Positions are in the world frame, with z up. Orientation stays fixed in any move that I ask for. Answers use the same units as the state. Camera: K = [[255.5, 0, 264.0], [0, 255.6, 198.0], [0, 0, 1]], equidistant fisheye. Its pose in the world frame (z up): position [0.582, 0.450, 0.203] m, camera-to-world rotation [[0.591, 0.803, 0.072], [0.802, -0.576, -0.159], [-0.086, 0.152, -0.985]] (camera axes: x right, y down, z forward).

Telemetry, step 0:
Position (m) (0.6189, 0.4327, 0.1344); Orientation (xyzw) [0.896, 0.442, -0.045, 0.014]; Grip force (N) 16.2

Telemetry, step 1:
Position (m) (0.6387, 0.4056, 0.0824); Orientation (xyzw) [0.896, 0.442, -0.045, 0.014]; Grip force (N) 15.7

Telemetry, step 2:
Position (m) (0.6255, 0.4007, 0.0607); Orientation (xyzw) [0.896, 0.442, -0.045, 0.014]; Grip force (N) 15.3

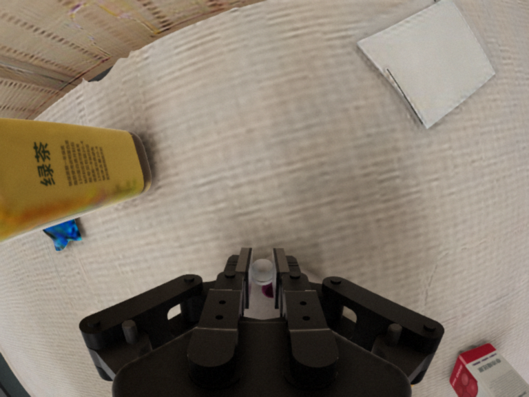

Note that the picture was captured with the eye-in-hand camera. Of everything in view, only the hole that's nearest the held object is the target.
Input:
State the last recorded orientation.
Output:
[0.896, 0.442, -0.045, 0.014]
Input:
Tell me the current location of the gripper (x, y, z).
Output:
(0.6255, 0.4007, 0.0607)
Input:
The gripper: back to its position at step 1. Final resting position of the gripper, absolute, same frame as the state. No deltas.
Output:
(0.6387, 0.4056, 0.0824)
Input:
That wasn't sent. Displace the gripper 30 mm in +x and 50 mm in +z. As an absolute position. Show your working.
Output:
Now at (0.6255, 0.4007, 0.0607)
Move by (0.0300, 0.0000, 0.0500)
x: 0.6255 + 0.0300 = 0.6555
y: 0.4007 + 0.0000 = 0.4007
z: 0.0607 + 0.0500 = 0.1107
=> (0.6555, 0.4007, 0.1107)
